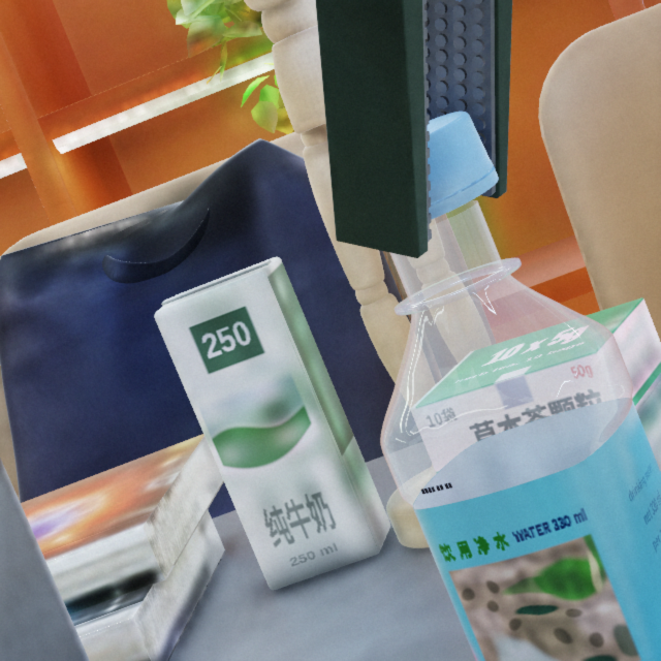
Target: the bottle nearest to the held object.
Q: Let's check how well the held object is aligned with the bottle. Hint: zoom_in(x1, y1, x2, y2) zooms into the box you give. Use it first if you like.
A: zoom_in(340, 120, 650, 430)
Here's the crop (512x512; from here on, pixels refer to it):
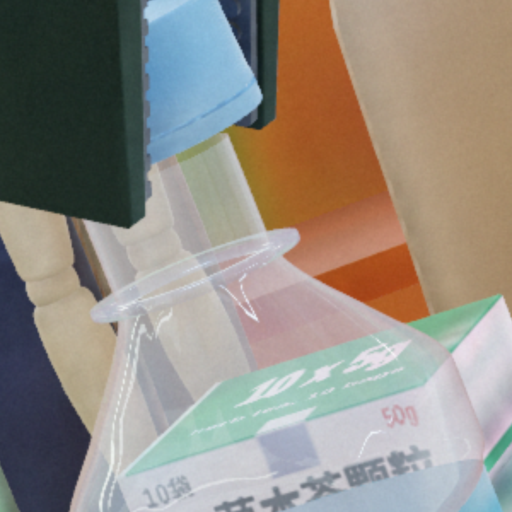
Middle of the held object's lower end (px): (167, 141)
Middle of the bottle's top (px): (192, 270)
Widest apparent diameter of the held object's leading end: 211 px
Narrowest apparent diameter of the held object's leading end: 32 px
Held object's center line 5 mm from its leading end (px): (153, 110)
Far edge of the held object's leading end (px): (160, 126)
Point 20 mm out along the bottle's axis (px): (143, 147)
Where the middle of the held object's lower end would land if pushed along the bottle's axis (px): (215, 260)
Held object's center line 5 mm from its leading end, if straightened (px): (154, 110)
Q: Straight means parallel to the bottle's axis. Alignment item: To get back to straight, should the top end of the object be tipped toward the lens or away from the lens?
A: The top end should be tipped 3° away from the lens.
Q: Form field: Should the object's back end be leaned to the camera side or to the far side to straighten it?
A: The back end should be leaned 3° to the far side.
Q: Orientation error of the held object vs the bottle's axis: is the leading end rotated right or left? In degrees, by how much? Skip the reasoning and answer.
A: Right, 3°
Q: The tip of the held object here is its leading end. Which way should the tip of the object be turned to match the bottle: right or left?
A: Left
